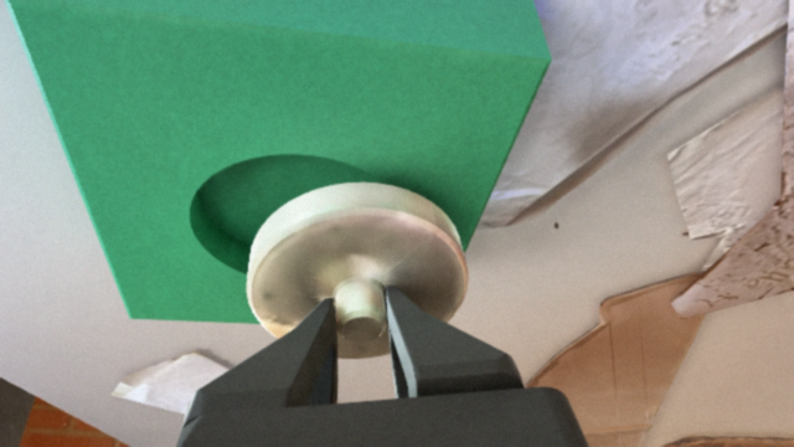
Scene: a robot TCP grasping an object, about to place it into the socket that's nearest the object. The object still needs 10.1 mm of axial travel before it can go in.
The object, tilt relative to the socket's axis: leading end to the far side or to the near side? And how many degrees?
11 degrees to the far side
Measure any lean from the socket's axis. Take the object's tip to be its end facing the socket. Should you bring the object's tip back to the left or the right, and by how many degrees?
The right, 2°
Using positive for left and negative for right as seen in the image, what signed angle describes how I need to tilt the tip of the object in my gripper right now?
-2°
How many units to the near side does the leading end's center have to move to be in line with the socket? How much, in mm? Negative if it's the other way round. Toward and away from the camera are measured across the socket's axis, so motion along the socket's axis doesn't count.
+4.3
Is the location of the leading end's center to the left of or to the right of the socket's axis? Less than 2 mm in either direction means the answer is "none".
right
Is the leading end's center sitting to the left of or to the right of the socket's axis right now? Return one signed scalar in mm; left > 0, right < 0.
-18.9
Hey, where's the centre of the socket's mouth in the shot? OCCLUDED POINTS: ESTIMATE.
(301, 228)
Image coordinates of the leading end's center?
(357, 263)
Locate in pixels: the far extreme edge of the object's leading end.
(352, 329)
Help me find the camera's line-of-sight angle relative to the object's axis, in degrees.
45
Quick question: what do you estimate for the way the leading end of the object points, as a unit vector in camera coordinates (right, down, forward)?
[-0.10, -0.66, 0.74]
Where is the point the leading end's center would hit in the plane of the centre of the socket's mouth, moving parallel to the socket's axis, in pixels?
(357, 238)
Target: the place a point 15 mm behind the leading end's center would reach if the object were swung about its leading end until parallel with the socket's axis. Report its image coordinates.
(357, 303)
